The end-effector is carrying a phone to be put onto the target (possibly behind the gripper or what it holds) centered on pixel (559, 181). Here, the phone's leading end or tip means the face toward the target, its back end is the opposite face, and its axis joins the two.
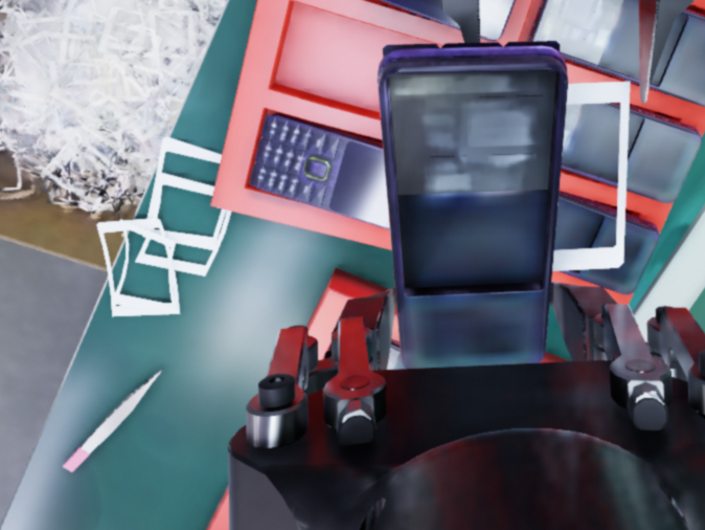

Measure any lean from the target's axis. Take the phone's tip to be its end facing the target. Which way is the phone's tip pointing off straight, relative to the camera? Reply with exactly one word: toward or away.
toward
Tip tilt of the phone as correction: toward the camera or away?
As correction, the tip should be tilted 13° away from the camera.
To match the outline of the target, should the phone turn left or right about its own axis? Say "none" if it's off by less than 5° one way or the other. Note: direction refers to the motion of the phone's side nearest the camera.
none
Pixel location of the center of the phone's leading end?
[472, 215]
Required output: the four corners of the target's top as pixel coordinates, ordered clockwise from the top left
[487, 86], [631, 80], [623, 267], [492, 274]
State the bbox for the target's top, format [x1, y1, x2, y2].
[487, 80, 631, 274]
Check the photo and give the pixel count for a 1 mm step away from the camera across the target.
2.5
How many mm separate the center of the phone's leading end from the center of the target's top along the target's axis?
15.6 mm
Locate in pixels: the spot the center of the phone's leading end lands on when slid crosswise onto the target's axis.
[567, 201]
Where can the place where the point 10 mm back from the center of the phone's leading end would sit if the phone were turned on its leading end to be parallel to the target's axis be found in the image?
[473, 230]
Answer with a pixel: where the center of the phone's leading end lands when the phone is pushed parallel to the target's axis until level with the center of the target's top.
[470, 194]
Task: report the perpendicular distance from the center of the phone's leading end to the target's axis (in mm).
32.2
